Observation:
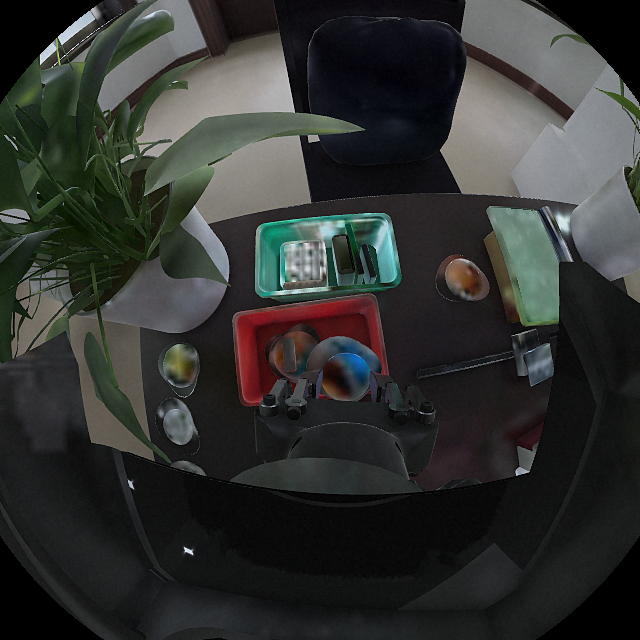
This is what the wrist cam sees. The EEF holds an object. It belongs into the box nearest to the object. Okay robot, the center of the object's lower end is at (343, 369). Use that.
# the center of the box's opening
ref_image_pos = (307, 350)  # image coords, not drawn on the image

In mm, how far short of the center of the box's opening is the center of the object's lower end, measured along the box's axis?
Can't tell exactly from nearly end-on: probably 0 to 17 mm. A look from the side would help.
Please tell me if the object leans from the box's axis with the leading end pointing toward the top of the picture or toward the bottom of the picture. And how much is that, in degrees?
8° up
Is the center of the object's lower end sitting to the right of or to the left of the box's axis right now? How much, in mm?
34.2 mm right
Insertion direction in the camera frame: [0.08, 0.18, 0.98]
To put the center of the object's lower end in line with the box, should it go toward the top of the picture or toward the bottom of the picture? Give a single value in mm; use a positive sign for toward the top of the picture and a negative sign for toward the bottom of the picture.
17.8
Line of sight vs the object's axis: 8°
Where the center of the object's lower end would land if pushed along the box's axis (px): (343, 369)
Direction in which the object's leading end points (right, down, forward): [0.09, 0.05, 0.99]
